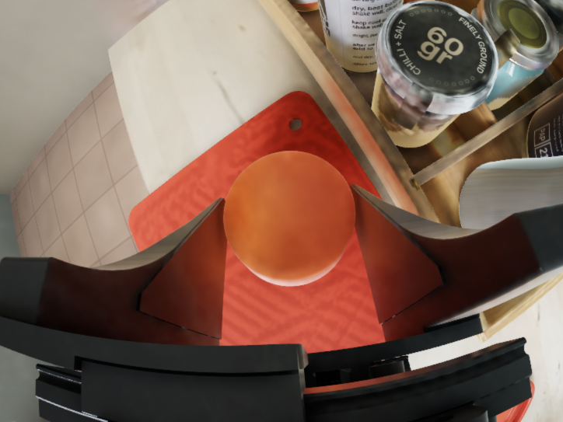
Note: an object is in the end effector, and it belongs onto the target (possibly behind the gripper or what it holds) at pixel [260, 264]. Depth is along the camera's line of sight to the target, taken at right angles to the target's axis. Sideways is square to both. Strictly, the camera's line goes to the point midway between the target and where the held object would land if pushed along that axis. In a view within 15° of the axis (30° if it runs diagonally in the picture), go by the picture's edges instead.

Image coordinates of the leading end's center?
(290, 226)

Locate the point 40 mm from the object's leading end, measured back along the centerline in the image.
(283, 211)

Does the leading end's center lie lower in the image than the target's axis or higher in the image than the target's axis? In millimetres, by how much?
higher, 16.0 mm

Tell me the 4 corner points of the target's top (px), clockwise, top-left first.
(123, 215), (303, 82), (445, 309), (230, 408)

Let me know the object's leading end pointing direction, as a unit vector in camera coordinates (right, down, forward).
[0.06, 0.28, 0.96]

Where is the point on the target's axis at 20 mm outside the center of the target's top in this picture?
(251, 268)

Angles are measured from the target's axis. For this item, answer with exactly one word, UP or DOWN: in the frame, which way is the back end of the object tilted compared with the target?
UP

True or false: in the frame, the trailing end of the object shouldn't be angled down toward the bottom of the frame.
False

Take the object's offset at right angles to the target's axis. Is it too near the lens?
Yes

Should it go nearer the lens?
No

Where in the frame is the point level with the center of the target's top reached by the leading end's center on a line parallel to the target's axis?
(294, 226)

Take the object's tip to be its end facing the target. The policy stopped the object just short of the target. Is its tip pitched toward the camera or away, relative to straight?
Its tip is pitched away from the camera.

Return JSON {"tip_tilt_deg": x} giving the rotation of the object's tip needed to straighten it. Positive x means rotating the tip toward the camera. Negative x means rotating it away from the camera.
{"tip_tilt_deg": 11}
